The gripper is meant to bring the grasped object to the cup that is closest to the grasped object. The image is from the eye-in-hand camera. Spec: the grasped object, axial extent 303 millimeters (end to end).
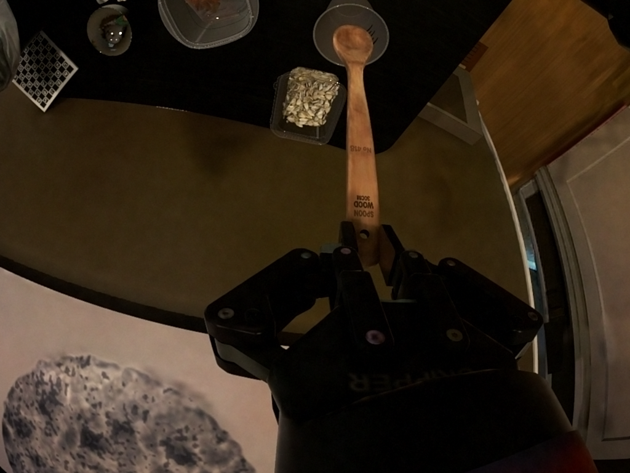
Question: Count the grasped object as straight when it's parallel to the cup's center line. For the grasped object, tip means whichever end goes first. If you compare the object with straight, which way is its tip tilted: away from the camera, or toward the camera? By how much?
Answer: Toward the camera, 4 degrees
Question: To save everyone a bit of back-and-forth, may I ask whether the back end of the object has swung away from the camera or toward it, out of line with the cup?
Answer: Away
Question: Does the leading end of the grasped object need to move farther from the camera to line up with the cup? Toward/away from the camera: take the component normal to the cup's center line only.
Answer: Yes
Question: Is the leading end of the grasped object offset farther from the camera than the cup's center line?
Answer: No
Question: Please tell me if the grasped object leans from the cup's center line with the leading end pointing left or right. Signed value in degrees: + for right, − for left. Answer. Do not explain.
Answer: -1
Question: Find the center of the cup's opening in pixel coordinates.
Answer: x=351, y=37
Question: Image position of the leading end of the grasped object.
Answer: x=351, y=27
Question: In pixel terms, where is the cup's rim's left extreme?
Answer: x=314, y=38
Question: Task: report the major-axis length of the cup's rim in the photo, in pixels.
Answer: 73
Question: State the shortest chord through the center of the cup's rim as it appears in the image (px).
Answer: 60
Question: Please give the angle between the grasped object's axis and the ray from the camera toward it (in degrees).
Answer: 25
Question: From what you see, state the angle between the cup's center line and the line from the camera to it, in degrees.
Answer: 23
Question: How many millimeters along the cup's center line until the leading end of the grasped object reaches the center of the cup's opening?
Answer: Hard to tell from this far: about 0 to 25 mm. A closer look would help.
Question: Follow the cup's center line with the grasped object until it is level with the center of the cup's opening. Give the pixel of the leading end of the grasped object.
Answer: x=351, y=26
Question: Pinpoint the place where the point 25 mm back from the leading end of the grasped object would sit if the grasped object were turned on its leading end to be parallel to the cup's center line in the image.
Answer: x=351, y=33
